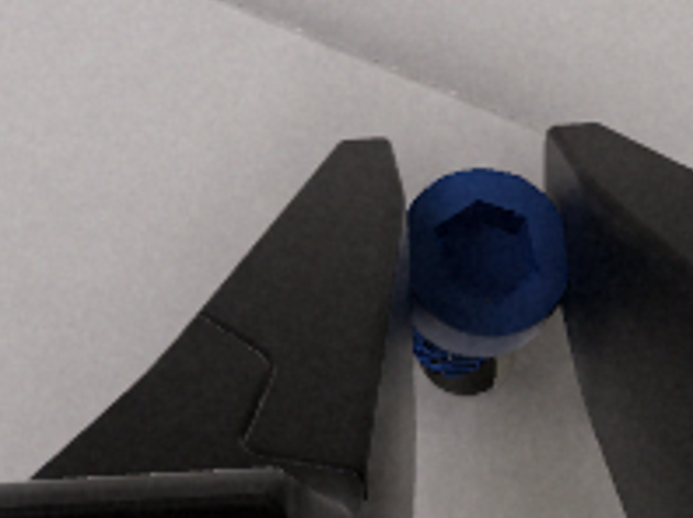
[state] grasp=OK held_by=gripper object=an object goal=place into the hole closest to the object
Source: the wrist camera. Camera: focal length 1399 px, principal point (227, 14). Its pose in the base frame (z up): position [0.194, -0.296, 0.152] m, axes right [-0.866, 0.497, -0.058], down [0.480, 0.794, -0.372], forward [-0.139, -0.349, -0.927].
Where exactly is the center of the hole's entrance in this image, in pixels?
(465, 344)
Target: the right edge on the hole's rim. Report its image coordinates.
(515, 344)
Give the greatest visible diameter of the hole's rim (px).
102 px
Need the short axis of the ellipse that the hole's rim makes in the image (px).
95 px
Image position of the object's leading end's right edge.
(494, 330)
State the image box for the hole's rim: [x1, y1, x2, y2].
[416, 295, 515, 395]
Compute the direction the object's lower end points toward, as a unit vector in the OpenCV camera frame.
[0.05, 0.42, 0.91]
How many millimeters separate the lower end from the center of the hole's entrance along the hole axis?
Hard to tell from nearly end-on: about 0 to 13 mm. A side view would help.
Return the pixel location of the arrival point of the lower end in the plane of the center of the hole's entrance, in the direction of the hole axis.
(447, 333)
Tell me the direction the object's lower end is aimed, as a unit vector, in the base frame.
[0.04, 0.04, -1.00]
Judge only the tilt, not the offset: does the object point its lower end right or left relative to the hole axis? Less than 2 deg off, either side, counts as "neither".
neither
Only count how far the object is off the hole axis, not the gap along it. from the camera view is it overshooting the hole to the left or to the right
to the left
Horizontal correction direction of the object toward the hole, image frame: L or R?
R
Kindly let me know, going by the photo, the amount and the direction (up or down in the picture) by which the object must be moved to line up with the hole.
Down, 1.0 mm
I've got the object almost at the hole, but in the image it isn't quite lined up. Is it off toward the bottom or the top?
top
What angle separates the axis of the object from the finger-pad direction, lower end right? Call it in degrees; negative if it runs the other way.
-2
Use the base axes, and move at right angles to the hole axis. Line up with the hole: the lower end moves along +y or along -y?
+y
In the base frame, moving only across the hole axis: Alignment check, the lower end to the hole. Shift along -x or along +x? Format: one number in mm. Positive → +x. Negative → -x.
-0.8
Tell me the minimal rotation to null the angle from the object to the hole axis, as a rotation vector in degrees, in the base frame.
[-2, 2, 0]
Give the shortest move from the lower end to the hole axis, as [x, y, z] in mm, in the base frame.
[-0.8, 1.6, 0.0]
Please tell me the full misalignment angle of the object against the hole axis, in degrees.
3 deg
